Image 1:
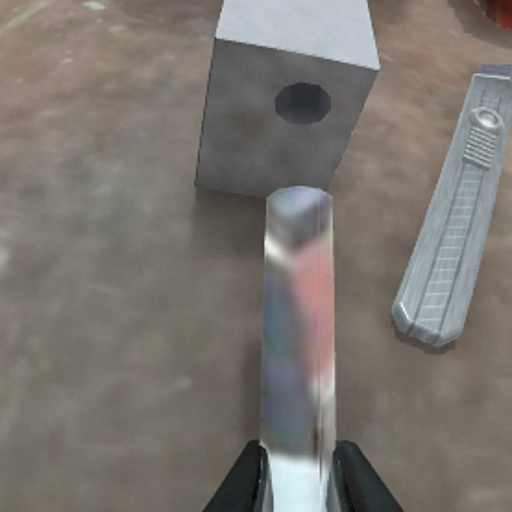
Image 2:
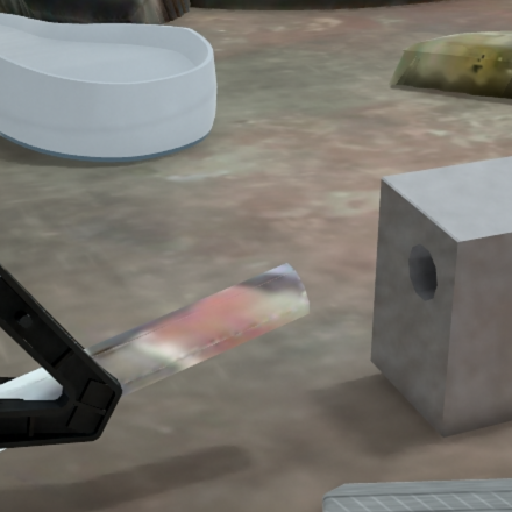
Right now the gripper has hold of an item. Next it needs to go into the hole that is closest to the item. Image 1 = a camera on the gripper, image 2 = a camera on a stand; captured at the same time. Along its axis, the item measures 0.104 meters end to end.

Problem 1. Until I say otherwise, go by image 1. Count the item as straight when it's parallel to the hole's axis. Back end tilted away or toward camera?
away

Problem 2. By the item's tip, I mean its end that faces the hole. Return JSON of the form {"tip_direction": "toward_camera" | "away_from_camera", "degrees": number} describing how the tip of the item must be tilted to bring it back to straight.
{"tip_direction": "away_from_camera", "degrees": 12.8}

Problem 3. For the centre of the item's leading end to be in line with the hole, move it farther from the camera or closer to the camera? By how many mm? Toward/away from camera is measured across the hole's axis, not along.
farther, 1.7 mm

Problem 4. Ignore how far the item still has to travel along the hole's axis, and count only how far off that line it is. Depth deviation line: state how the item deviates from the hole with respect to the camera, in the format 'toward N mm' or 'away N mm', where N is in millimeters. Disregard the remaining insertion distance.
toward 1.7 mm

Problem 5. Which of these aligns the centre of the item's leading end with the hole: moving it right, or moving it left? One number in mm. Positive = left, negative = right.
-0.5
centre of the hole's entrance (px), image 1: x=302, y=104
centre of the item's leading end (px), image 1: x=299, y=201
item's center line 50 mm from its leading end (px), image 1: x=298, y=443
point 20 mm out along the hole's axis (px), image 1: x=302, y=158
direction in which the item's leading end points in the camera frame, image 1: [0.00, -0.92, 0.39]
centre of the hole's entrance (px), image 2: x=422, y=272
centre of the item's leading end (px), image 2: x=295, y=289
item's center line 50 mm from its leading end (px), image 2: x=105, y=372
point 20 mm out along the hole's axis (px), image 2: x=351, y=286
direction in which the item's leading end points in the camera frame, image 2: [0.86, -0.37, 0.35]
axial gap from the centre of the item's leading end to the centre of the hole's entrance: 34.7 mm
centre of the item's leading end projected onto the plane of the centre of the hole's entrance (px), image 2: x=421, y=265
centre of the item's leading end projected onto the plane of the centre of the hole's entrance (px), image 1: x=300, y=99
